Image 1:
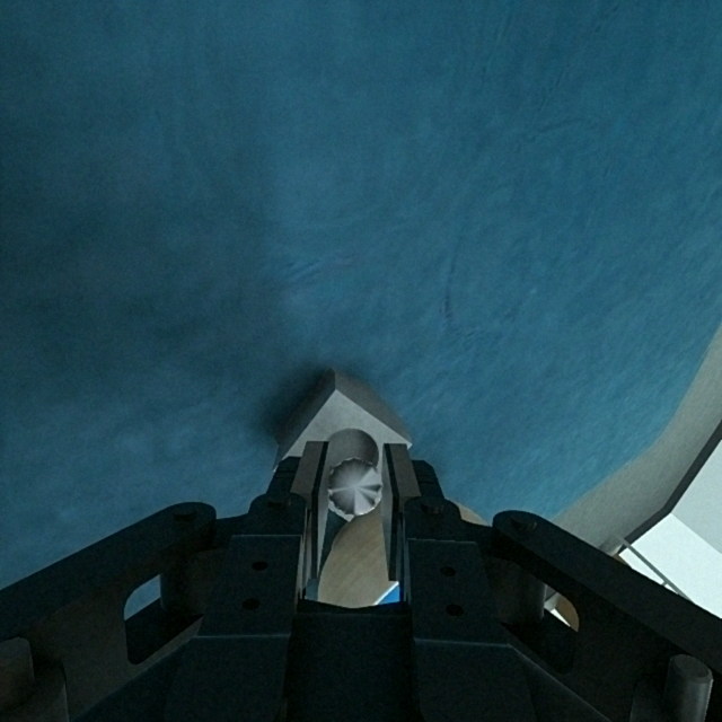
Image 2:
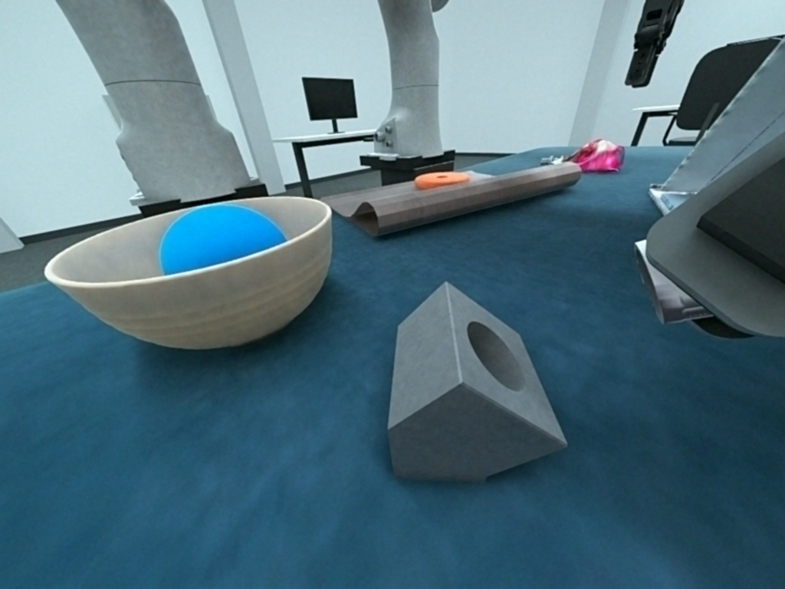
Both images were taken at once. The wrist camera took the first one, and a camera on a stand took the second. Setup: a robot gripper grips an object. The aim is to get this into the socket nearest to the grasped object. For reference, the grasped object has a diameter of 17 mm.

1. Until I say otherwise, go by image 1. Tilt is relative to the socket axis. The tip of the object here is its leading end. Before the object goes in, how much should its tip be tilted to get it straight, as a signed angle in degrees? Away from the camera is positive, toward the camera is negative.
-25°

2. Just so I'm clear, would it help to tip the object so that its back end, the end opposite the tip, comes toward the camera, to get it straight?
No

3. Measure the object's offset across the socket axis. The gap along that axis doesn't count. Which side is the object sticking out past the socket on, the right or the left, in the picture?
right

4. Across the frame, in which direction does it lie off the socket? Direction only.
right

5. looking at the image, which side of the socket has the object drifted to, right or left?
right

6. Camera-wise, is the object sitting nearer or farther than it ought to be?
nearer
